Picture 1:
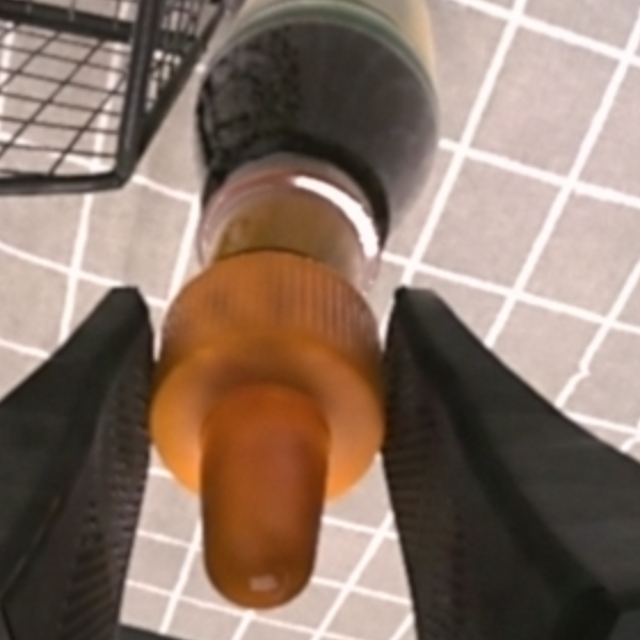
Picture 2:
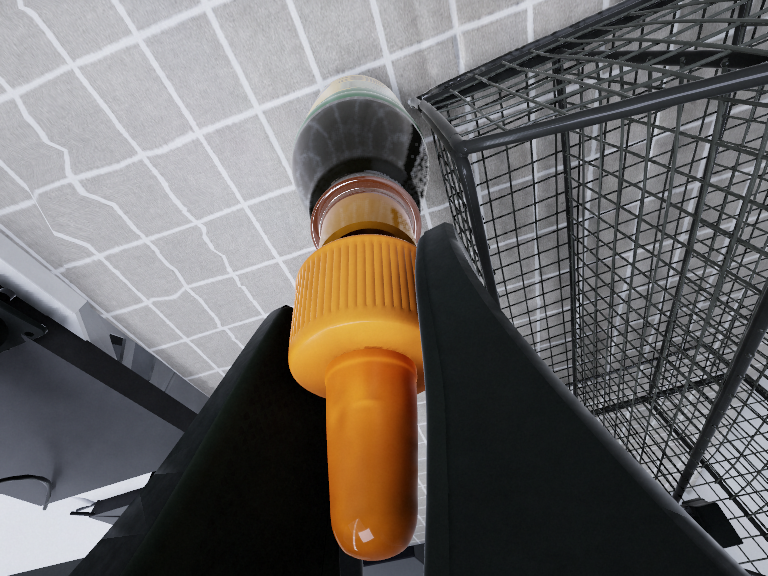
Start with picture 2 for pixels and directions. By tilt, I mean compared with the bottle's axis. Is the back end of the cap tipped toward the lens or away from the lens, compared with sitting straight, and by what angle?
Away from the lens, 8.2°
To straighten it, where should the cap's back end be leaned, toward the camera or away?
It should be leaned toward the camera.
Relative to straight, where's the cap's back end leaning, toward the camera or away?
It's leaning away from the camera.
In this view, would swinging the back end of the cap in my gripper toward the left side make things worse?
Yes
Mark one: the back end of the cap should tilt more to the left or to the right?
right
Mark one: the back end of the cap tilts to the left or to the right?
left
